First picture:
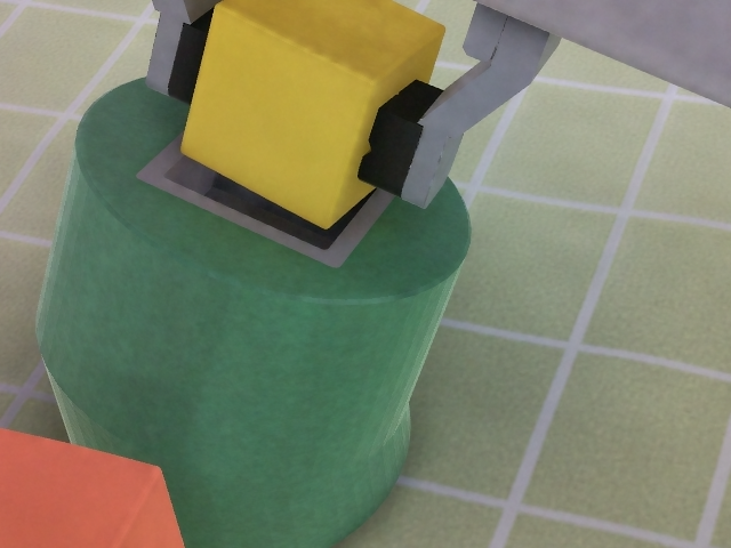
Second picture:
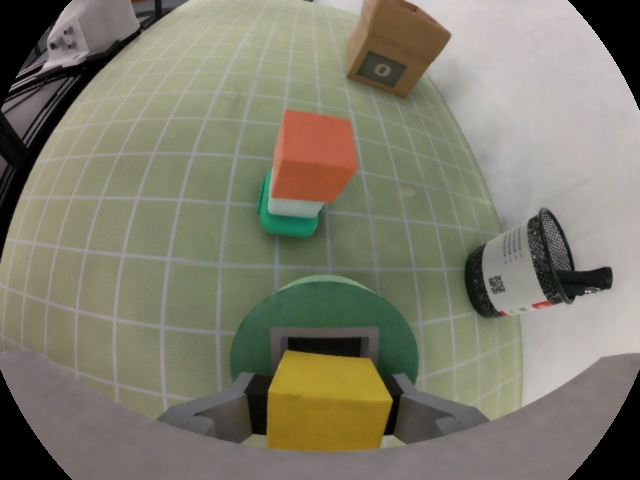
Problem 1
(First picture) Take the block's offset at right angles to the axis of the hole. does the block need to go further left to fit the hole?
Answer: yes
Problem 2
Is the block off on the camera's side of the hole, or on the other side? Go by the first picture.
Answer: the other side
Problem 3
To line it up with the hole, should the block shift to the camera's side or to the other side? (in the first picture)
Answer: the camera's side
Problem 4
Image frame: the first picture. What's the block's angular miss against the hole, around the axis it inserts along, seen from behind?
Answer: 6.3 degrees clockwise
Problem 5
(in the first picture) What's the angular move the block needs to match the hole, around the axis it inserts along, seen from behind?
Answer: 6.3 degrees counterclockwise
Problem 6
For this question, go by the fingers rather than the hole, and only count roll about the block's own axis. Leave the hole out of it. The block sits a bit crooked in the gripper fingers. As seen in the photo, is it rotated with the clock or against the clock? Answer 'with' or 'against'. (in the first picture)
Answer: with
